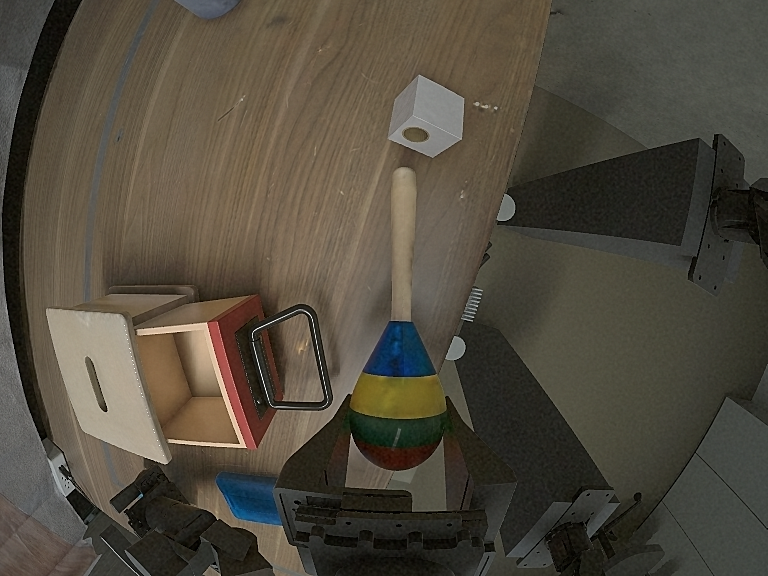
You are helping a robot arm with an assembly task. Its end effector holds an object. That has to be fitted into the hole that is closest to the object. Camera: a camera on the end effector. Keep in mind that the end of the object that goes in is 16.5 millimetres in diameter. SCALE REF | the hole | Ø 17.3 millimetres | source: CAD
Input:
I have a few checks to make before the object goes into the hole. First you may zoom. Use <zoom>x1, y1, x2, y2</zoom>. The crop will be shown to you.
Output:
<zoom>320, 40, 510, 230</zoom>
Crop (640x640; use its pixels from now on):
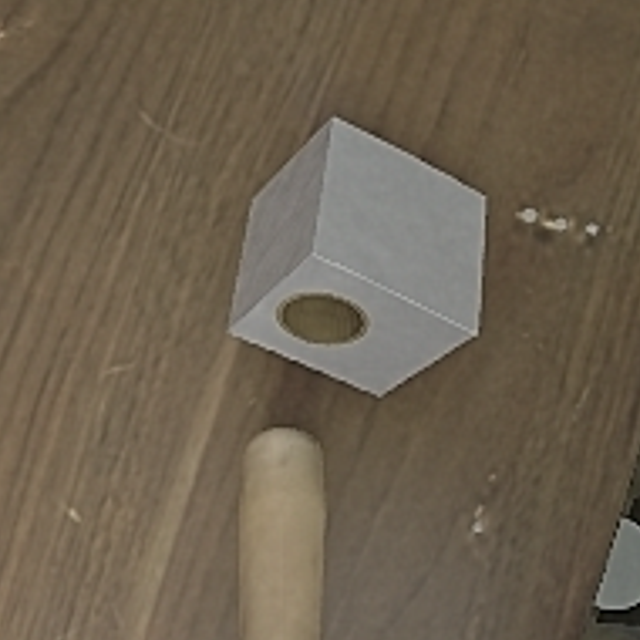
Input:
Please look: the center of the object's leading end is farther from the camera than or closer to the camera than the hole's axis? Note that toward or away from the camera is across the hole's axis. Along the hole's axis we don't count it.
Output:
closer
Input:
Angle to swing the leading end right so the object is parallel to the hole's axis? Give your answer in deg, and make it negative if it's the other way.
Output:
7
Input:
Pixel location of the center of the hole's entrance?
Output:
(322, 319)
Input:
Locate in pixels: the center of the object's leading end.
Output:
(283, 439)
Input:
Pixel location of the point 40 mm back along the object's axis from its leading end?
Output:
(280, 627)
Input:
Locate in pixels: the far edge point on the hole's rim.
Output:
(318, 341)
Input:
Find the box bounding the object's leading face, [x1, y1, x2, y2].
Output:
[249, 422, 318, 454]
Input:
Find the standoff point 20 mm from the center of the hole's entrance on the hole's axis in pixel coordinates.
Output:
(310, 396)
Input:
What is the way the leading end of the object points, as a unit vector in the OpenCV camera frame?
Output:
[0.03, -0.99, 0.13]
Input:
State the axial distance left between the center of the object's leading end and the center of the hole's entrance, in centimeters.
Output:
3.2 cm
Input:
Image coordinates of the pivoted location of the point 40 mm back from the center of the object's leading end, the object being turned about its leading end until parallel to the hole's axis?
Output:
(255, 624)
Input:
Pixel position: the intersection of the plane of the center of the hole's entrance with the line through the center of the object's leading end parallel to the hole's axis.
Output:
(303, 309)
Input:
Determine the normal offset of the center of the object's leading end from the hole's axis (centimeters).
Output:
0.5 cm
